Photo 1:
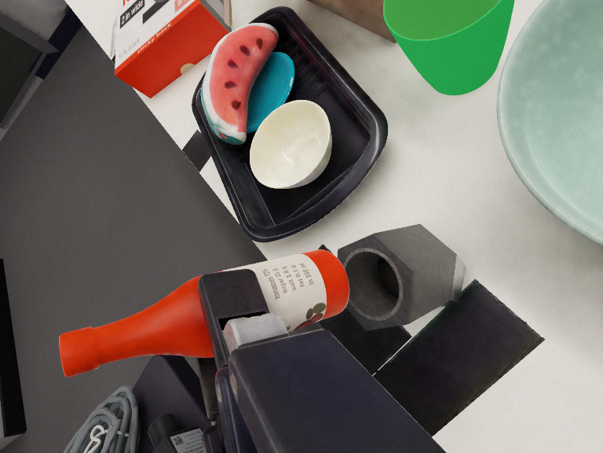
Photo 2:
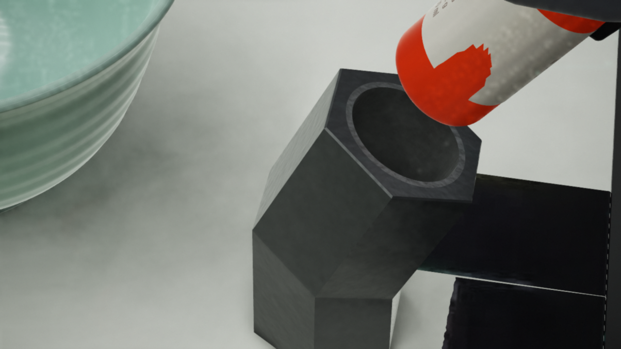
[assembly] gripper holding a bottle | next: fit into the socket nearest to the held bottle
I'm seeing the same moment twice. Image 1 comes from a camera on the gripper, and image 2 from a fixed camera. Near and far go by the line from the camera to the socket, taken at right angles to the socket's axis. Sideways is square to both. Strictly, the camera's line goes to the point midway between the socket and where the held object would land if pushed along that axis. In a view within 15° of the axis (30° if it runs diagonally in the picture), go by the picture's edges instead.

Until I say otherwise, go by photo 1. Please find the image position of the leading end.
(331, 280)
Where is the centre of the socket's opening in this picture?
(369, 284)
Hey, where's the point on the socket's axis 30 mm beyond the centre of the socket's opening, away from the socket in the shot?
(332, 297)
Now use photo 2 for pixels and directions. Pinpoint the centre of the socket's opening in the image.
(406, 133)
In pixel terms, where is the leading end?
(436, 80)
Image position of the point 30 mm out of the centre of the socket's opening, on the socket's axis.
(457, 66)
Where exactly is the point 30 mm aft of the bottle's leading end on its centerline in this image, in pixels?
(503, 24)
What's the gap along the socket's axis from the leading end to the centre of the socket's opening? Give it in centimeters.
2.72 cm
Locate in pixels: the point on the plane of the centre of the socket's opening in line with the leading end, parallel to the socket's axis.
(390, 142)
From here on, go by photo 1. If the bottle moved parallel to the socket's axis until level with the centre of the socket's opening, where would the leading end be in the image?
(364, 269)
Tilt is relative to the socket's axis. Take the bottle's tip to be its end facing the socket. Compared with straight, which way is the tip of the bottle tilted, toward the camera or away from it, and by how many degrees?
Toward the camera, 11°
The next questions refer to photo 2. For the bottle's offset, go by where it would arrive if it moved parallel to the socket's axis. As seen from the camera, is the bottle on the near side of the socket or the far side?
near
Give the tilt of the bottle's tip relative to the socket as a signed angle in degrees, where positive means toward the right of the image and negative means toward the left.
-10°
